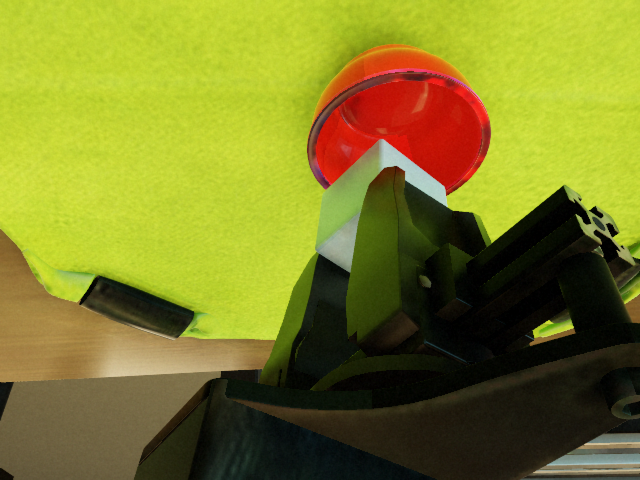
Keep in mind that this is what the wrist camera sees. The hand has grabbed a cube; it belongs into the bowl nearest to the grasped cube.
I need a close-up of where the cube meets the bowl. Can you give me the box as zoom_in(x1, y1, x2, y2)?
zoom_in(190, 0, 520, 330)
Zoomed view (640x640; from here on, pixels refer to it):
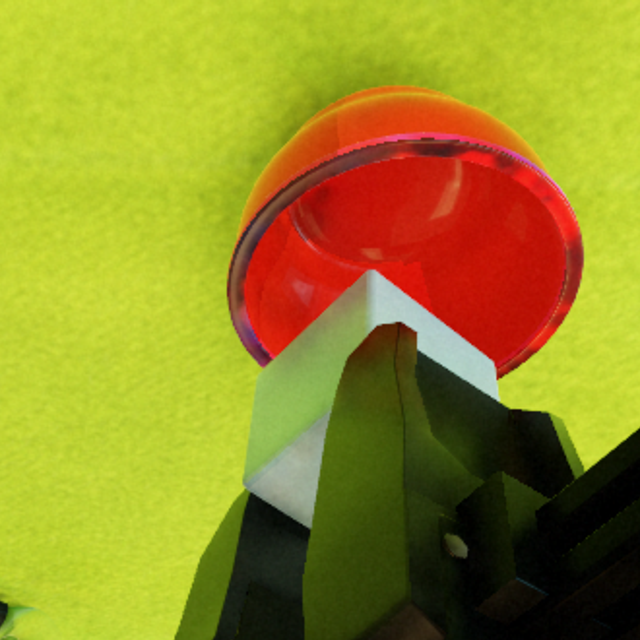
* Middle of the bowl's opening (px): (403, 293)
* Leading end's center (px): (373, 367)
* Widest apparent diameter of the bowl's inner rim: 323 px
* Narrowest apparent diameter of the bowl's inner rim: 237 px
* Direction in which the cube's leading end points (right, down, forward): [0.09, -0.67, 0.74]
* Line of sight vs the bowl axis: 43°
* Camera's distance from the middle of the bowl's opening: 14.6 cm
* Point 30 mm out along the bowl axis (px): (431, 467)
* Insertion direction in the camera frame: [-0.02, -0.78, 0.63]
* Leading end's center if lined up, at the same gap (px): (406, 312)
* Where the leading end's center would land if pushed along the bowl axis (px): (371, 348)

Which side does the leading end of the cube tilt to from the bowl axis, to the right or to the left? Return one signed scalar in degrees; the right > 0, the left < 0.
4

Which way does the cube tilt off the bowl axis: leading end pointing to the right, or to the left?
Right

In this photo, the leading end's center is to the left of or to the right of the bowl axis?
Left

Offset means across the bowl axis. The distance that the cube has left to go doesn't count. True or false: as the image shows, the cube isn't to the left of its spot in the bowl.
False

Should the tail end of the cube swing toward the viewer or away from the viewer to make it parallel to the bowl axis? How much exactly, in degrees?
10° away

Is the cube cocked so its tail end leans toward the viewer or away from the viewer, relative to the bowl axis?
Toward

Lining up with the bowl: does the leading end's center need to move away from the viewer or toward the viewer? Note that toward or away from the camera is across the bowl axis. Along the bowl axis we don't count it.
Toward

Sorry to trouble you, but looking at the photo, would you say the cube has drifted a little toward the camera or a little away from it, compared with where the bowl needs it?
away
